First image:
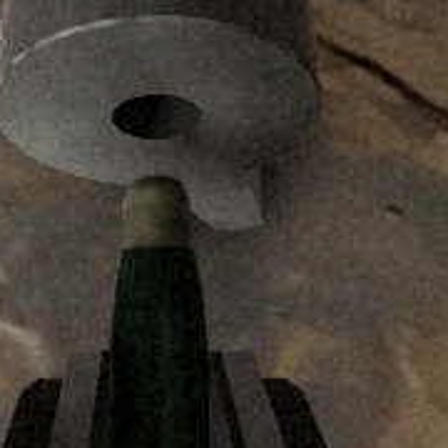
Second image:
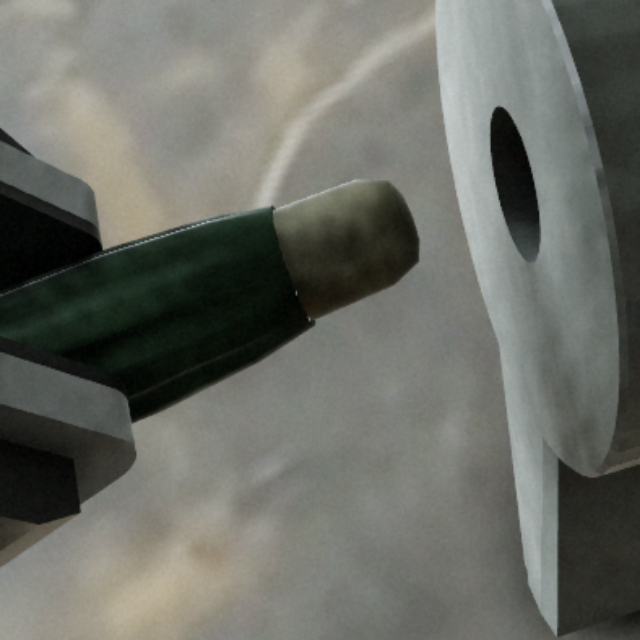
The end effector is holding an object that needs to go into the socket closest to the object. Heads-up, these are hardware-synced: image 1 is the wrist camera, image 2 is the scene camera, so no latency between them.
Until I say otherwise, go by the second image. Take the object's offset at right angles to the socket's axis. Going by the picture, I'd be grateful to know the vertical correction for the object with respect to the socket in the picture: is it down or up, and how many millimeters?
Up, 0.9 mm
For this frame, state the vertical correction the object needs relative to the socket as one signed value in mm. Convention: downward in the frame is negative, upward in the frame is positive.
+0.9 mm
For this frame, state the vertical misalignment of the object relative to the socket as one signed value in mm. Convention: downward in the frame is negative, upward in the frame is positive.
-0.9 mm
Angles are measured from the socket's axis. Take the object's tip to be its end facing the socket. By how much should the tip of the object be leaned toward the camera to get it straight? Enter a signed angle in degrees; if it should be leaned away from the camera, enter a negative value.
-12°
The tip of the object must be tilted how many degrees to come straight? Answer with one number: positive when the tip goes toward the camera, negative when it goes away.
-12°
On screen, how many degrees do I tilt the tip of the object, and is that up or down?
9°, down
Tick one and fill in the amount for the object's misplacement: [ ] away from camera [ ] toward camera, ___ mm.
Away from camera, 1.7 mm
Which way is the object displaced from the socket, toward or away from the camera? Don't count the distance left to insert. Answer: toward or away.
away
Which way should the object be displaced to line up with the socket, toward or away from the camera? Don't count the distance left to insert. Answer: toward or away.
toward
